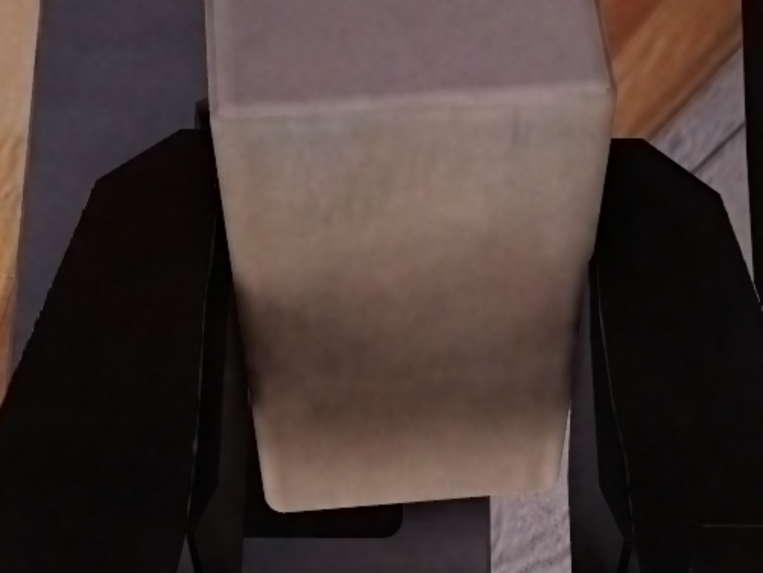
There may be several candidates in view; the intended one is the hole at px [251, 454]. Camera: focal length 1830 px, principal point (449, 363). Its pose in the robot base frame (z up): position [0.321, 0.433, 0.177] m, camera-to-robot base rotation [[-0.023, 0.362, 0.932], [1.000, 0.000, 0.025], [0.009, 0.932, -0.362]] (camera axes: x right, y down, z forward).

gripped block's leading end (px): (407, 438)
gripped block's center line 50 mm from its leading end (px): (407, 124)
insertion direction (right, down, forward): [-0.02, 0.36, 0.93]
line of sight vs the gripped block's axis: 29 degrees
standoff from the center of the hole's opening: 2.2 mm
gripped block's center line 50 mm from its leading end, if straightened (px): (408, 223)
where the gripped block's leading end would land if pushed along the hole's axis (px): (407, 446)
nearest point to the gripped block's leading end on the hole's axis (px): (249, 447)
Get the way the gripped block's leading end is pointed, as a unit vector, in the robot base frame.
[0.98, 0.00, 0.18]
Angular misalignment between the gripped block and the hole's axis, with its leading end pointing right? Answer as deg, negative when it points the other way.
-1
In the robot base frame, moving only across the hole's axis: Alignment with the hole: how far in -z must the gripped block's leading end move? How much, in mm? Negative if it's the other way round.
-0.9
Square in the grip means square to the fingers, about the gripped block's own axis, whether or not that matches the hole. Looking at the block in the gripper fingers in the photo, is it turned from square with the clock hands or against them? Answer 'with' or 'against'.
against
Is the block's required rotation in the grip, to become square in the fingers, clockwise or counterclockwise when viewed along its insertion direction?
Clockwise
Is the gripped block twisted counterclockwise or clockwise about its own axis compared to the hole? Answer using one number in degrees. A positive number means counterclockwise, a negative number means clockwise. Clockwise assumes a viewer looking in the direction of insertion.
5
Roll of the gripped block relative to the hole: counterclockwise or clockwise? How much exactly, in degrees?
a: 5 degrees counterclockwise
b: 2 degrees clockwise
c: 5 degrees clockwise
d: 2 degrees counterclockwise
a
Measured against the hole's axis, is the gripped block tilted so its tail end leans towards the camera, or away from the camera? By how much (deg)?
away, 10 degrees
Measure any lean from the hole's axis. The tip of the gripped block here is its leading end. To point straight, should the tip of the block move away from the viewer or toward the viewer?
away
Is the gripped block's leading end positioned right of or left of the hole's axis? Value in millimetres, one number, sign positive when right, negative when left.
15.7
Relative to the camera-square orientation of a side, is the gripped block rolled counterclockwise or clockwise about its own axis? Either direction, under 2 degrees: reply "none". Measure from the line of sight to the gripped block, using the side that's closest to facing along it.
counterclockwise
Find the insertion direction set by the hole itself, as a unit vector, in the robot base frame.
[1.00, 0.00, 0.00]
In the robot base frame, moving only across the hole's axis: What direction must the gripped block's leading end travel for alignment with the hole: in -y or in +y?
-y
